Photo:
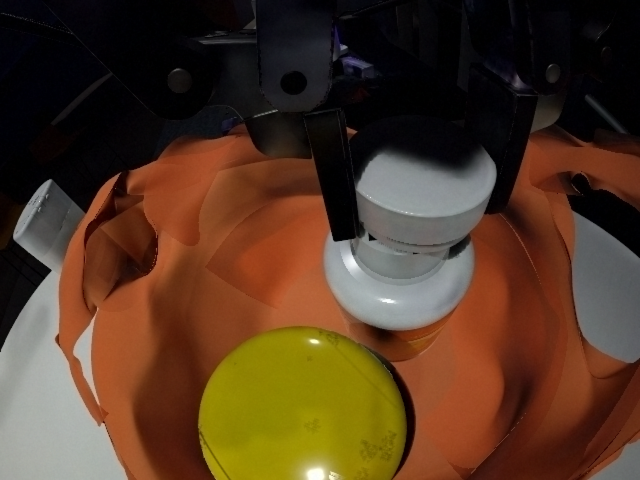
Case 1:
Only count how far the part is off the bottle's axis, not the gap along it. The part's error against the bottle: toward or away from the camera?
Away
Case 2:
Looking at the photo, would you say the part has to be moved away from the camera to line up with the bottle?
No
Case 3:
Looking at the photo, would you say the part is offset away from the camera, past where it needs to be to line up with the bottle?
Yes
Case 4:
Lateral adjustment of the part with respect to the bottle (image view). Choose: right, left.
Left
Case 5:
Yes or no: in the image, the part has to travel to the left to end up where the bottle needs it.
Yes
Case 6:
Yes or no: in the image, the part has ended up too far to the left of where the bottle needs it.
No
